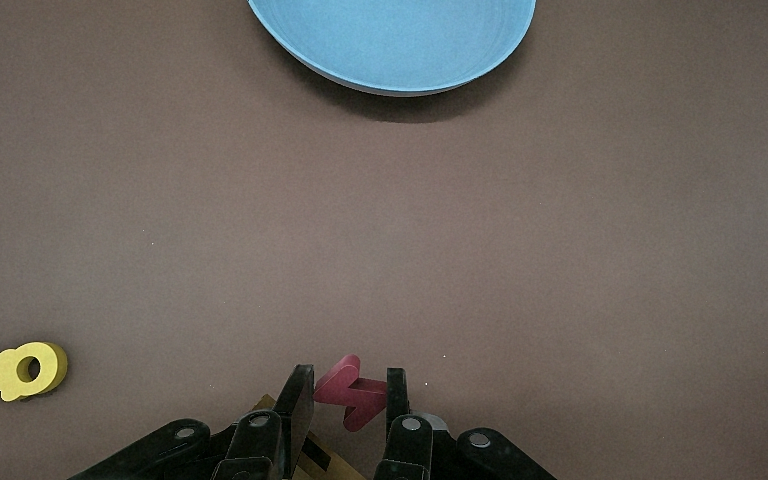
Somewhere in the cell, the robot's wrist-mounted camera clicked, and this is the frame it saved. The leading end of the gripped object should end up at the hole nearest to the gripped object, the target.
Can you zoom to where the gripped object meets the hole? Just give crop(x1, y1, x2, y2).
crop(230, 300, 410, 480)
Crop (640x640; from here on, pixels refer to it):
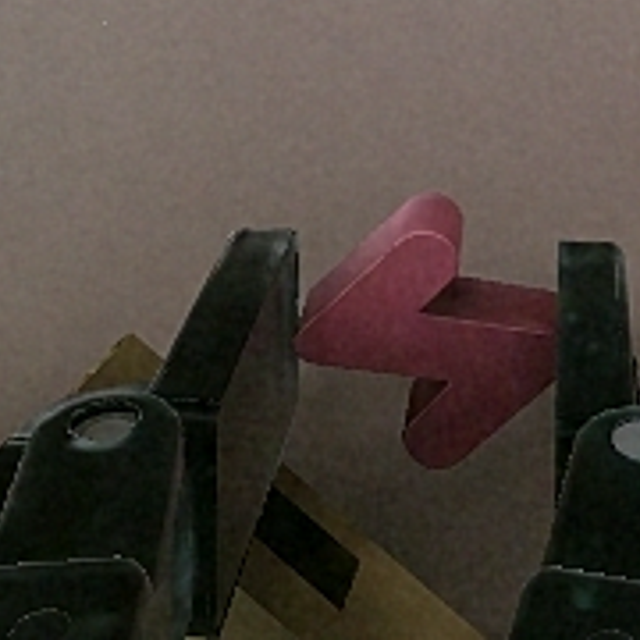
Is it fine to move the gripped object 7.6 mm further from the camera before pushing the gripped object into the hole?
No. That move goes the wrong way. Swing the gripped object's rear end 7° to the left and 5° further from the camera, pivoting on its leading end. Roll it 12° clockwise, as seen from its rear end. Move the gripped object 7.6 mm nearer to the camera. Then push it straight in.
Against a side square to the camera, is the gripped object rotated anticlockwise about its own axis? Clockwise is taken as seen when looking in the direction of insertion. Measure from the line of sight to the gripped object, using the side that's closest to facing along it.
Yes
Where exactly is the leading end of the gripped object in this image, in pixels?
(365, 391)
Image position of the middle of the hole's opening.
(263, 509)
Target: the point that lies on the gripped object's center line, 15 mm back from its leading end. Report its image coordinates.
(456, 309)
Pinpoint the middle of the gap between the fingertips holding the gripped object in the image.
(437, 332)
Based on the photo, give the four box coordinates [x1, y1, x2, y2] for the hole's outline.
[161, 414, 361, 611]
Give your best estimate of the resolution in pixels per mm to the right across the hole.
9.4
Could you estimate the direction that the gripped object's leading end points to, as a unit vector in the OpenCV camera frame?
[-0.70, 0.69, 0.18]
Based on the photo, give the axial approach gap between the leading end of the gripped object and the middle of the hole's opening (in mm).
13.7
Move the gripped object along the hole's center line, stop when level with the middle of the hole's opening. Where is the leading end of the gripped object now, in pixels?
(290, 481)
